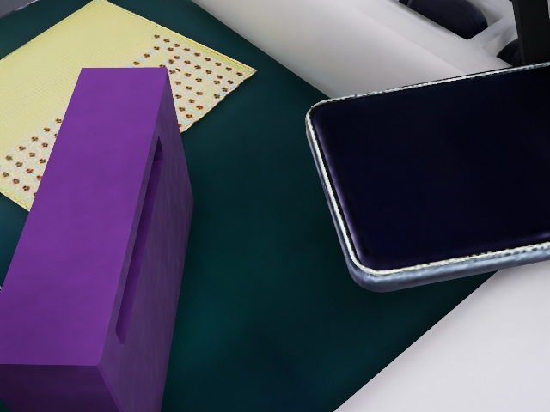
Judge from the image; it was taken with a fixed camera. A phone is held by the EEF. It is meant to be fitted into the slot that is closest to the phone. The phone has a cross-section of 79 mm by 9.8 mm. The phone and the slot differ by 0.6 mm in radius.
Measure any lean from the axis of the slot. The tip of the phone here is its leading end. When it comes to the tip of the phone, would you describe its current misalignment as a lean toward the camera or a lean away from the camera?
Toward
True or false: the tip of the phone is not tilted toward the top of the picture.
True
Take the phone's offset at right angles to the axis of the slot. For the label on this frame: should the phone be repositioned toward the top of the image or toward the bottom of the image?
Bottom
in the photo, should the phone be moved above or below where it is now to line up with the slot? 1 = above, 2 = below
2
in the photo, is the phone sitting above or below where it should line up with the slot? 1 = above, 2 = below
1
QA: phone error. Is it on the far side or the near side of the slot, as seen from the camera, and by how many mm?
Far side, 2.0 mm
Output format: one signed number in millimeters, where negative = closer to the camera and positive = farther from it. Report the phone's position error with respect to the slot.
2.0
